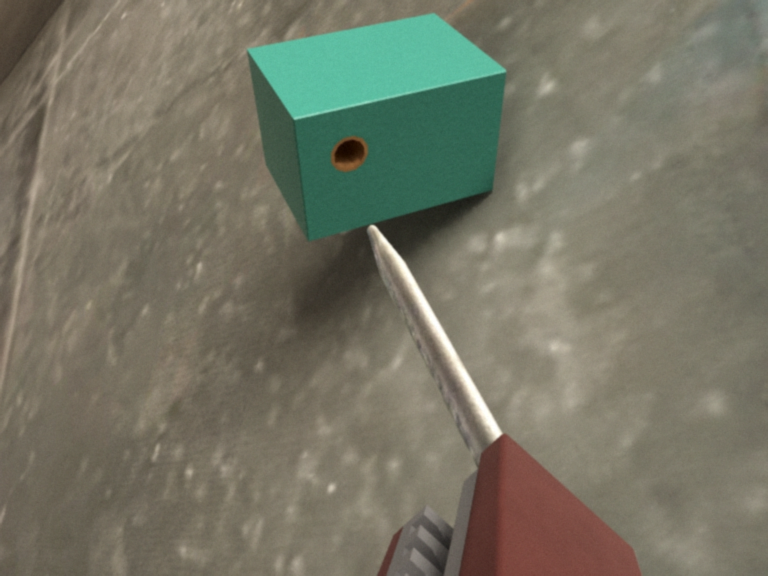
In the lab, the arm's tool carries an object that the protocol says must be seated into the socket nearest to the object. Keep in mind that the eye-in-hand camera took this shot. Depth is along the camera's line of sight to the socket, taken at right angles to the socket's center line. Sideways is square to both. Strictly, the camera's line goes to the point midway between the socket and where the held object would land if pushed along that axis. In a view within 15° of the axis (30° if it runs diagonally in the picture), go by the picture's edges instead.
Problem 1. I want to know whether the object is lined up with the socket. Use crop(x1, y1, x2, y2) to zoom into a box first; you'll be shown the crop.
crop(230, 40, 480, 290)
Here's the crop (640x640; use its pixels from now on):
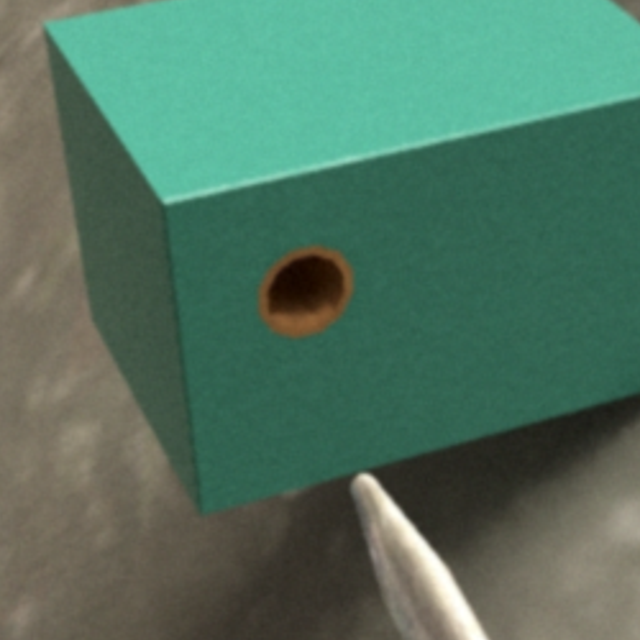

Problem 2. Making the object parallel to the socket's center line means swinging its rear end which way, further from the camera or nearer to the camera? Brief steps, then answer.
Leading end at (362, 484)
10 mm back along its center line: (400, 554)
If it were straight, that would be at (414, 560)
The difference has a component of 12.3 px nearer to the camera
At about 9.27 px/mm, that's 12.3 / 9.27 = 1.3 mm
Its rear end leans asin(1.3 / 10) = 7° that way, so its leading end points further from the camera
Final answer: Further

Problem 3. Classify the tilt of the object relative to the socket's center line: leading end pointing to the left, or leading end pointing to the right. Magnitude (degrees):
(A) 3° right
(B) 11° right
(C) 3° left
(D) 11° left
A

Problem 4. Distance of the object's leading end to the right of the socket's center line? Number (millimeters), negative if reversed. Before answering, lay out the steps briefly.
Leading end at (362, 484), socket at (306, 292)
Gap along the axis ≈ 27.0 mm
Pushed straight in, it lands at (247, 312)
Its miss has a component of 59.7 px to the left
Scale that way ≈ 11.13 px/mm
Offset = 59.7 / 11.13 = 5.4 mm
Final answer: -5.4
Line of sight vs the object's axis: 36°
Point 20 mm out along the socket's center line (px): (393, 412)
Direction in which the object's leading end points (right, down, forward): [-0.29, -0.59, 0.76]
